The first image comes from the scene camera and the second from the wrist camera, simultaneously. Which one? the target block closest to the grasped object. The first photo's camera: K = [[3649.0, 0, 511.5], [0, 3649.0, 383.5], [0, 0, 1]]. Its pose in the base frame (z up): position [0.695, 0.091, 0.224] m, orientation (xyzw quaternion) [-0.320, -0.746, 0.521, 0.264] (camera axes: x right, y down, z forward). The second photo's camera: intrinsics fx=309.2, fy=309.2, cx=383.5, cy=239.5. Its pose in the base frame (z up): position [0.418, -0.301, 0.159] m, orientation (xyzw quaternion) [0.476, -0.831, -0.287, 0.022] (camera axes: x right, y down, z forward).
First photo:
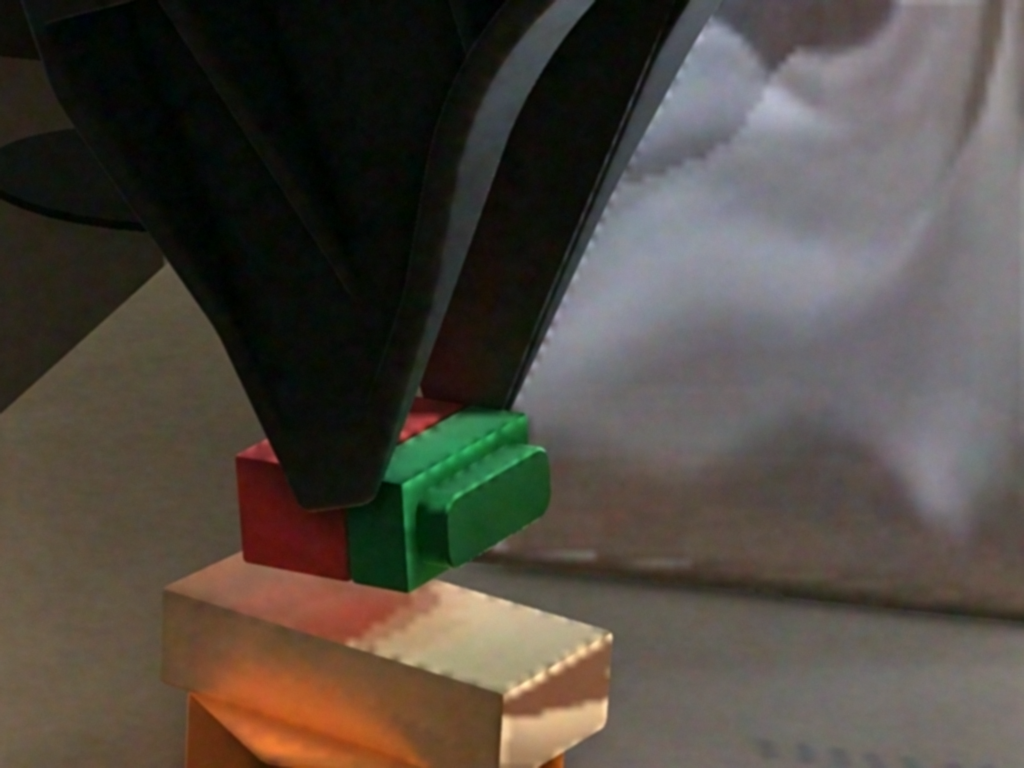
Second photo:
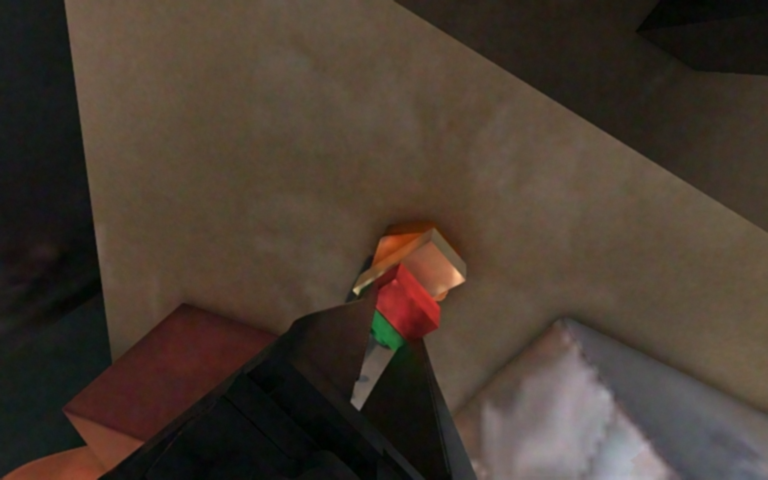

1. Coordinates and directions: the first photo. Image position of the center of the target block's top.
[386, 607]

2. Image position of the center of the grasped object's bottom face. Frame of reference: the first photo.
[389, 541]

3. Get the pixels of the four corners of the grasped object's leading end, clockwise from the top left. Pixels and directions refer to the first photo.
[241, 563], [371, 490], [534, 519], [409, 596]

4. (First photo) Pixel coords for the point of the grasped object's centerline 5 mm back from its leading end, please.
[387, 507]

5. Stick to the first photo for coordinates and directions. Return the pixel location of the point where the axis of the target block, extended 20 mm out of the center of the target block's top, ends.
[393, 473]

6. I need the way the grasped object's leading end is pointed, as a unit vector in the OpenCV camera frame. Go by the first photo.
[0.05, 0.95, 0.32]

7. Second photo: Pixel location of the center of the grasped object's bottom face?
[400, 297]

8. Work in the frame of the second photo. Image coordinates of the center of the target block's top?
[405, 286]

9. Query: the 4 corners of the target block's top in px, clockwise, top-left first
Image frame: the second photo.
[351, 290], [430, 240], [467, 281], [384, 323]

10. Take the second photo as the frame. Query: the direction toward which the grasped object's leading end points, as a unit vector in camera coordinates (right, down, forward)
[0.21, -0.41, 0.89]

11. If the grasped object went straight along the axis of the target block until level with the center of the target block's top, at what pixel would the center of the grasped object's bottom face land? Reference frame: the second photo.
[403, 285]

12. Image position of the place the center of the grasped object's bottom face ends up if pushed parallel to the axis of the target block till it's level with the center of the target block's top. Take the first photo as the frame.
[385, 610]

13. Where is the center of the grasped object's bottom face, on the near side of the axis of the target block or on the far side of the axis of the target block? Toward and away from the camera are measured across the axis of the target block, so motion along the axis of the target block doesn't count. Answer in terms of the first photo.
near side

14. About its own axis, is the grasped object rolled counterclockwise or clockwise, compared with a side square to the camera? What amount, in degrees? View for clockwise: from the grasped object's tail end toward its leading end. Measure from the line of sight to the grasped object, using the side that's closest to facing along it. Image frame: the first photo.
36 degrees clockwise

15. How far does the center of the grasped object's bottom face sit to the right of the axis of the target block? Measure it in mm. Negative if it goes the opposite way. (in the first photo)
-0.1

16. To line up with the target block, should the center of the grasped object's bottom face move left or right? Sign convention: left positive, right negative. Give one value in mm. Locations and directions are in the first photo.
-0.1

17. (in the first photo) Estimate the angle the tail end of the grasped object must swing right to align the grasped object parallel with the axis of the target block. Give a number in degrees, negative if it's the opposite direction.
6

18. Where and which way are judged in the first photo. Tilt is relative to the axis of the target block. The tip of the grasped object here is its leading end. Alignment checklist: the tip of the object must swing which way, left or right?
left

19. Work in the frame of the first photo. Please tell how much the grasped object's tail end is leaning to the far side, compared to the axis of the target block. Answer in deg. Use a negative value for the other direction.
0

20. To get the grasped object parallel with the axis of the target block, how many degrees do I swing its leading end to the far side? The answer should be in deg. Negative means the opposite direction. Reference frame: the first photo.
0
